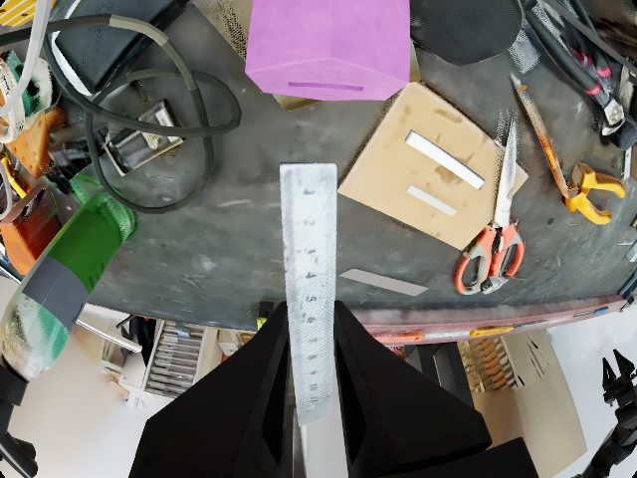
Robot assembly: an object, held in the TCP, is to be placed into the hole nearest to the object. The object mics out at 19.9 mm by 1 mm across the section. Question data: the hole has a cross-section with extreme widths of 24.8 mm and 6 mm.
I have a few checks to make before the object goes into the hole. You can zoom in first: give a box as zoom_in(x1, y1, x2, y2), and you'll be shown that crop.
zoom_in(170, 50, 520, 400)
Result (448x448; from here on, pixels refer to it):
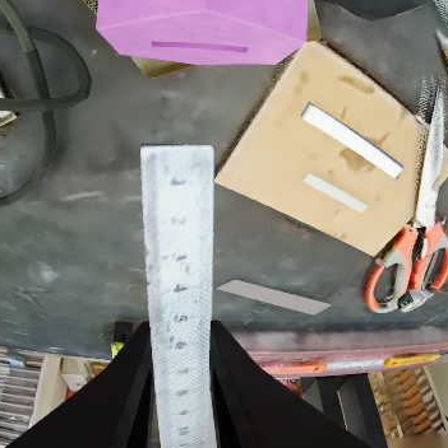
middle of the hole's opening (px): (199, 46)
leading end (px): (178, 142)
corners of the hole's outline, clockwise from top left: (149, 41), (250, 47), (246, 52), (152, 46)
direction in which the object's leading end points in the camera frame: [0.00, -0.95, -0.31]
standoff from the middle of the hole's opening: 25.6 mm
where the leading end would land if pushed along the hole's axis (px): (184, 45)
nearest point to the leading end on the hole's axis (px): (194, 142)

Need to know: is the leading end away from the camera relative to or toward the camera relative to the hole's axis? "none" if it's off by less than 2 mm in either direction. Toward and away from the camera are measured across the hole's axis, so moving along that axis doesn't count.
none

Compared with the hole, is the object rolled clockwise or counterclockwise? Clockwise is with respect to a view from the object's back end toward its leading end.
clockwise

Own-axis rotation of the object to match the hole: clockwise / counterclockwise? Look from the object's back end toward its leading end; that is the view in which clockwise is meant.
counterclockwise

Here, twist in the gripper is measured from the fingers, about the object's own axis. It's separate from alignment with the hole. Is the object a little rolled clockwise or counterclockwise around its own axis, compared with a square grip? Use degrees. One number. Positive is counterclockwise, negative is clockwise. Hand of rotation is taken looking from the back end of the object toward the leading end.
-14

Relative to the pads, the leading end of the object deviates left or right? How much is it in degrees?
0°
